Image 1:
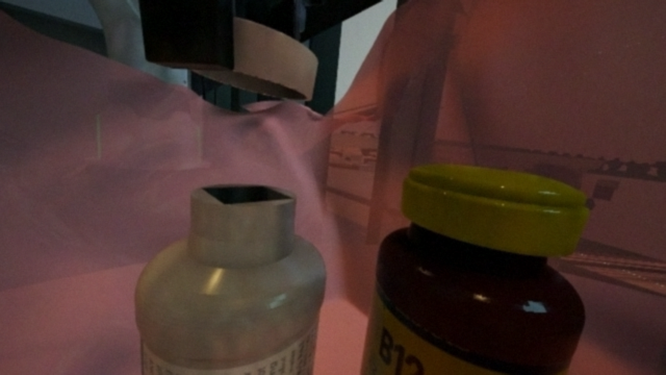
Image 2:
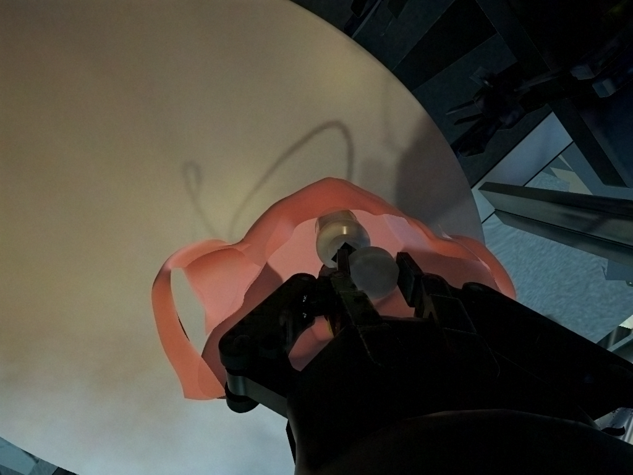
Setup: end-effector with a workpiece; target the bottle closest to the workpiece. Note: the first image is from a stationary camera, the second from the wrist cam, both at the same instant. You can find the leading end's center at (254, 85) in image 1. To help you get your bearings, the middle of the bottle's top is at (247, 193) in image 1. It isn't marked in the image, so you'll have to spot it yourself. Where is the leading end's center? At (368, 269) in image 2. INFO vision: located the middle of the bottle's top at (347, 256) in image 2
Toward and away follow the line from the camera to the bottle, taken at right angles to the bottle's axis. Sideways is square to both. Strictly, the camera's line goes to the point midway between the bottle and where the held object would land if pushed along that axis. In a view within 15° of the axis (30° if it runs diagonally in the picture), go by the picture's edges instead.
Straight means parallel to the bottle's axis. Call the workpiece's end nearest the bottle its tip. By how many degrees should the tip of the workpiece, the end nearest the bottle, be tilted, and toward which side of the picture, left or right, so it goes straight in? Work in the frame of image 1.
4° to the right

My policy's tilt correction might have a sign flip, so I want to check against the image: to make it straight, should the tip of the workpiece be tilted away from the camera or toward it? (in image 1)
The tip should be tilted toward the camera.

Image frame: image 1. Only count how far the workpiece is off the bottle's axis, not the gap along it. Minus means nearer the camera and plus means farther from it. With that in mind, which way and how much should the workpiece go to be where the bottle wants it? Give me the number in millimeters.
-12.2 mm

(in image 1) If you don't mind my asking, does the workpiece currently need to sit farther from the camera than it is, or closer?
closer

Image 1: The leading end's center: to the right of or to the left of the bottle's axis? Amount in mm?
Right, 0.5 mm
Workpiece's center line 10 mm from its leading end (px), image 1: (258, 53)
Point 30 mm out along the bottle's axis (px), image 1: (252, 92)
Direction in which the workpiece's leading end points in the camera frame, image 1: [-0.20, 0.96, 0.21]
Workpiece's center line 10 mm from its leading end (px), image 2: (371, 277)
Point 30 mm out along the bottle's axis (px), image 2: (353, 273)
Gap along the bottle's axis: 34.4 mm
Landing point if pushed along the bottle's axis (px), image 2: (359, 251)
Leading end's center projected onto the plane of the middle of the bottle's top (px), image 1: (249, 185)

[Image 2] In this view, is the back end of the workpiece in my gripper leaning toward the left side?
Yes

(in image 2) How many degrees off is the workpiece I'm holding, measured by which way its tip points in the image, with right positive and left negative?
3°
